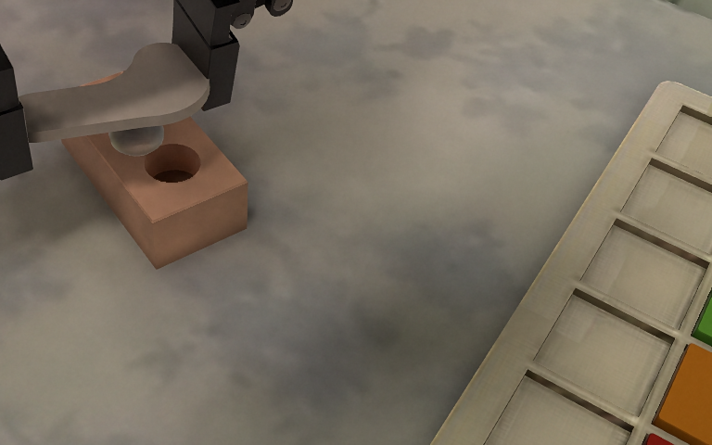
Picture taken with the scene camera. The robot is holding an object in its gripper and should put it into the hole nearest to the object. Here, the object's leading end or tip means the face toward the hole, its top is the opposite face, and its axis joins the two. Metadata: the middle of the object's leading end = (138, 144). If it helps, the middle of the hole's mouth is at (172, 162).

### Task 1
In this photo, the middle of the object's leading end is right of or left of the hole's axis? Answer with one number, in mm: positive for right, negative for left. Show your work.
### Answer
Leading end at (138, 144), hole at (172, 162)
Gap along the axis ≈ 12.3 mm
Pushed straight in, it lands at (141, 181)
Its miss has a component of 32.3 px left
Scale that way ≈ 4.11 px/mm
Offset = 32.3 / 4.11 = 7.9 mm
Answer: -7.9
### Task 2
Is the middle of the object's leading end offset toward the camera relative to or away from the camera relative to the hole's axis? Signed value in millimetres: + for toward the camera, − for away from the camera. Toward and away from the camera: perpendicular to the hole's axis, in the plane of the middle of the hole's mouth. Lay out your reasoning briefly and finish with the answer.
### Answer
Leading end at (138, 144), hole at (172, 162)
Gap along the axis ≈ 12.3 mm
Pushed straight in, it lands at (141, 181)
Its miss has a component of 16.9 px toward the camera
Scale that way ≈ 2.83 px/mm
Offset = 16.9 / 2.83 = 6.0 mm
Answer: +6.0
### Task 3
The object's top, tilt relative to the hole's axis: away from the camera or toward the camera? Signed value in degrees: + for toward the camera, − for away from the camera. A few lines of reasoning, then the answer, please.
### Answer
If it were straight, the object would be seen about 47° from end-on
It's seen about 48° from end-on
Its top leans 48 - 47 = 1° away from the camera, so its leading end points toward the camera
Answer: -1
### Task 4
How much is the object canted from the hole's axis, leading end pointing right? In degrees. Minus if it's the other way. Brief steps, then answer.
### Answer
Leading end at (138, 144)
10 mm back along its center line: (134, 112)
If it were straight, that would be at (135, 112)
The difference has a component of 1.1 px left
At about 4.5 px/mm, that's 1.1 / 4.5 = 0.2 mm
Its top leans asin(0.2 / 10) = 1° that way, so its leading end points right
Answer: +1
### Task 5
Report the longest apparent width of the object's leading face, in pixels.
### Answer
47
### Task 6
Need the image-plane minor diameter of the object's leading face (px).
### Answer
31
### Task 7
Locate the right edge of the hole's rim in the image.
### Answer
(200, 161)
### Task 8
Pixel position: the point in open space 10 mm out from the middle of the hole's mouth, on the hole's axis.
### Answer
(170, 133)
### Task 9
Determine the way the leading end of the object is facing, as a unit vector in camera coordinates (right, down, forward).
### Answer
[-0.08, 0.68, 0.73]
